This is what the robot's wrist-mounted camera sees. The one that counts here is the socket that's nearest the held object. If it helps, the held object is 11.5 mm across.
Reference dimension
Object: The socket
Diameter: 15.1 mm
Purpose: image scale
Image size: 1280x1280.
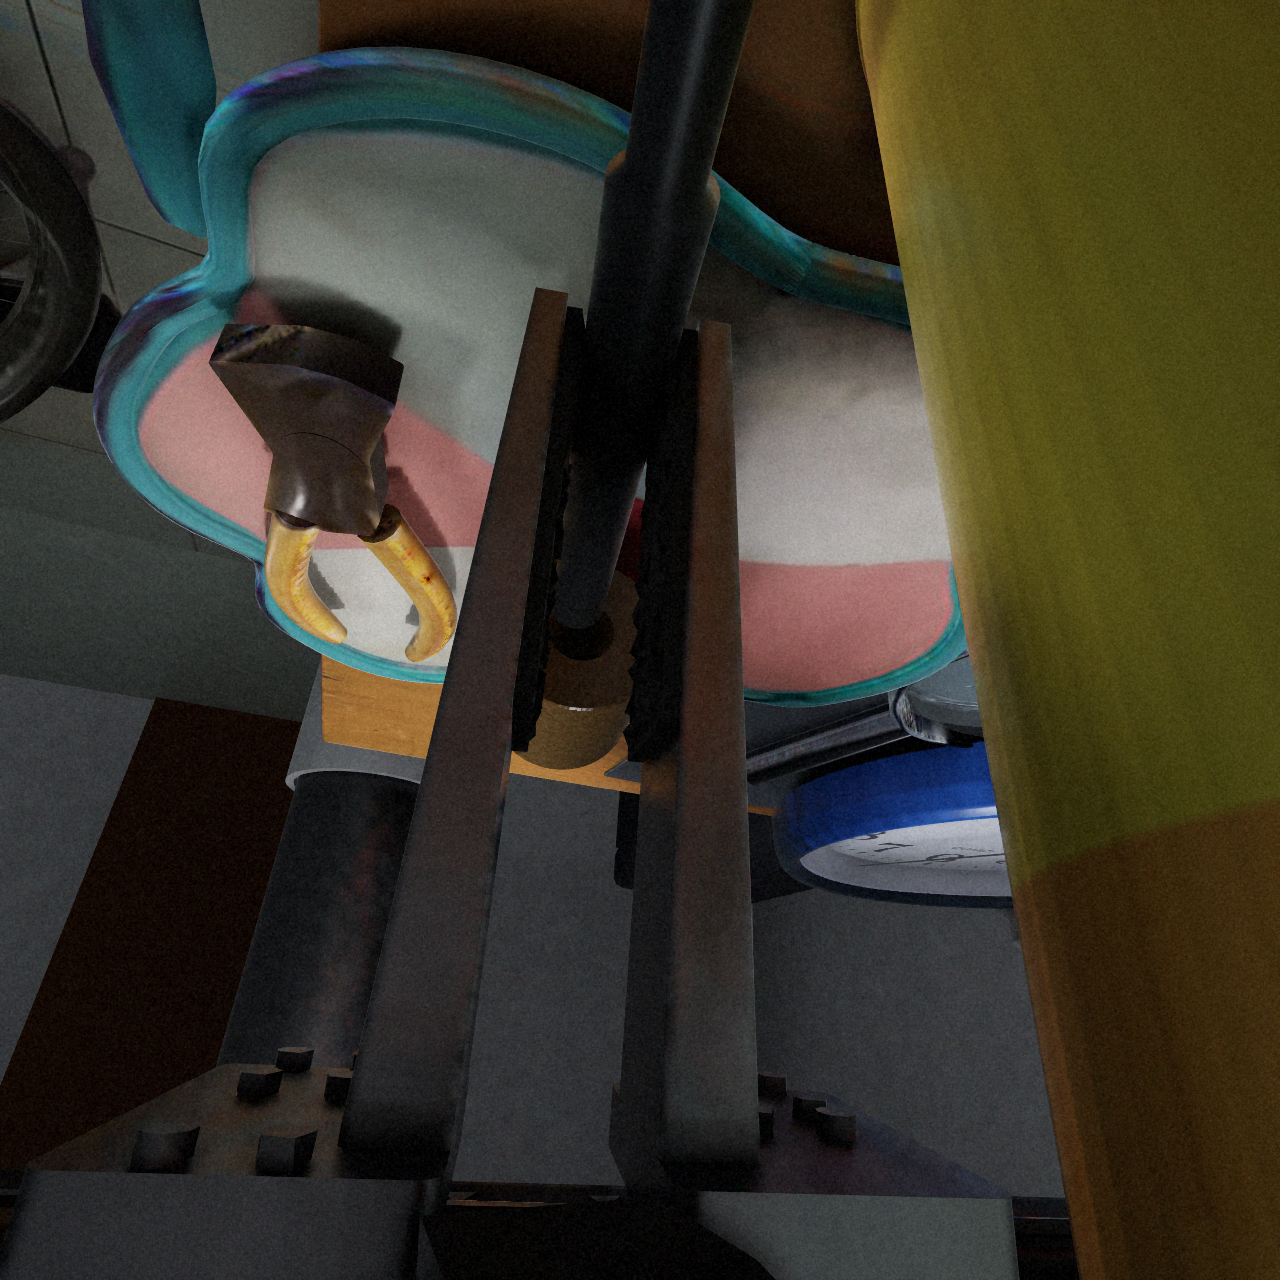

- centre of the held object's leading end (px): (576, 605)
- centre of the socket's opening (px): (581, 630)
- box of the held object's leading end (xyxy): [550, 582, 603, 629]
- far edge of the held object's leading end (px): (582, 582)
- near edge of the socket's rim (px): (574, 659)
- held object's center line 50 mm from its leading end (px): (604, 471)
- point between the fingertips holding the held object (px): (621, 375)
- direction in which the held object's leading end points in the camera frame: [-0.17, 0.38, 0.91]
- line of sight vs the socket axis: 29°
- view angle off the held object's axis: 25°
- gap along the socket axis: 7.7 mm
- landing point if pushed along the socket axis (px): (572, 622)
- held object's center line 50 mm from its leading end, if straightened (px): (615, 451)
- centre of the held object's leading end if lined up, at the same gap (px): (586, 614)

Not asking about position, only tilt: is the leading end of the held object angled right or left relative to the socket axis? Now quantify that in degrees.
right, 1°

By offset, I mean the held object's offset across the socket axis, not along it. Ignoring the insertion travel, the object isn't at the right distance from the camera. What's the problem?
It's too far from the camera.

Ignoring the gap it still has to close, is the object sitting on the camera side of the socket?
No

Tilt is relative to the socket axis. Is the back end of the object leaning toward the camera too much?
Yes
